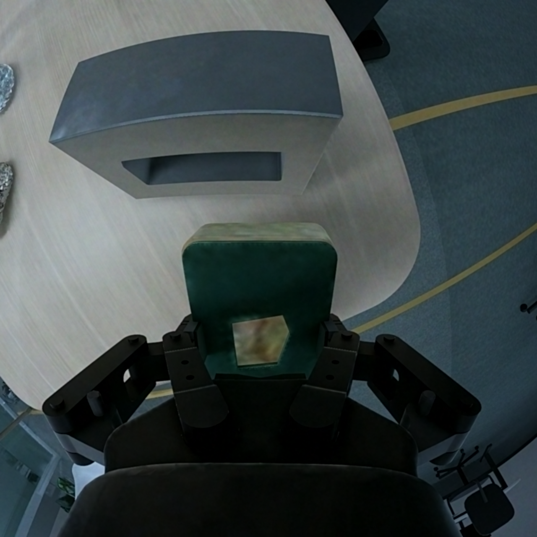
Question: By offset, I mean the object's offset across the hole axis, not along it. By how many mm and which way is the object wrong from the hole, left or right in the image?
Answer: 26.9 mm right

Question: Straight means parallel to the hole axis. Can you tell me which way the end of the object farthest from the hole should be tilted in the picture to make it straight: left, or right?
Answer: Left

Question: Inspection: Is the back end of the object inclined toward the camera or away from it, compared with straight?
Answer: The back end is inclined 27° away from the camera.

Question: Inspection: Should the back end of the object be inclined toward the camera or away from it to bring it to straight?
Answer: The back end should be inclined 27° toward the camera.

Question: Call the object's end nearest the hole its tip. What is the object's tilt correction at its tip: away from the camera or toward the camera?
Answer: The tip needs 27° away from the camera.
